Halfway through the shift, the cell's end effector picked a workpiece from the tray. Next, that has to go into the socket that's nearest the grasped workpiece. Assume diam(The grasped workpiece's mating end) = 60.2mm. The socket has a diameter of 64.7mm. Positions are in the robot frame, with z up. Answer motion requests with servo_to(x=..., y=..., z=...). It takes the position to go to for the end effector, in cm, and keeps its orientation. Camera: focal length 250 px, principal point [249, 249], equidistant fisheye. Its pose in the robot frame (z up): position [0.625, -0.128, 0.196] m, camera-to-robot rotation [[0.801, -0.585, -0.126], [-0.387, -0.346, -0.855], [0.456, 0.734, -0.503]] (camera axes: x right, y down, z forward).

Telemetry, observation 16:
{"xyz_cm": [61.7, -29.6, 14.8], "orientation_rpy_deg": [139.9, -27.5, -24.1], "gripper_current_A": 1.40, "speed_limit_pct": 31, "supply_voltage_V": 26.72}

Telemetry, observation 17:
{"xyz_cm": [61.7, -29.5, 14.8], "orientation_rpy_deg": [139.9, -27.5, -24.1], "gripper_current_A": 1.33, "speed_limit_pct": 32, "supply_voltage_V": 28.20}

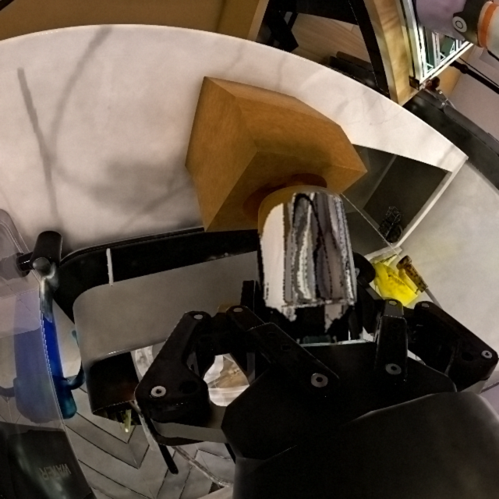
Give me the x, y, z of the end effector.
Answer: [61.7, -29.5, 14.8]

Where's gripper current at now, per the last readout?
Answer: 1.33 A

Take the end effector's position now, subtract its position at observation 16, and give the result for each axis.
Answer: [0.0, 0.1, 0.0]

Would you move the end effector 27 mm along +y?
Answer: servo_to(x=61.7, y=-26.8, z=14.8)
